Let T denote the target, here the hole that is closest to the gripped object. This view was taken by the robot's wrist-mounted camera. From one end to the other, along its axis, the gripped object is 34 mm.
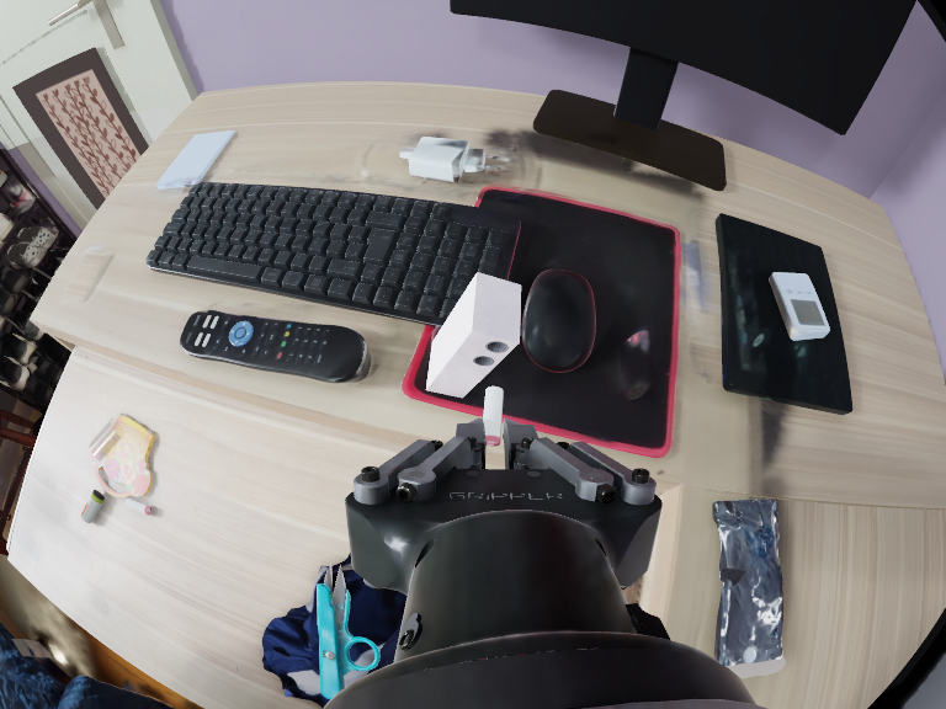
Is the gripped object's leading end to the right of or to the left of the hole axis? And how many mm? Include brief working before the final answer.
Leading end at [494, 388], hole at [496, 347]
Gap along the axis ≈ 25.8 mm
Pushed straight in, it lands at [497, 347]
Its miss has a component of 0.2 px right
Scale that way ≈ 1.74 px/mm
Offset = 0.2 / 1.74 = 0.1 mm
So: Right, 0.1 mm
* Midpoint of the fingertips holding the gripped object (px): [491, 420]
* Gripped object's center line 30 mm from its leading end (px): [490, 439]
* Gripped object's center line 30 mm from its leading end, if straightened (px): [491, 441]
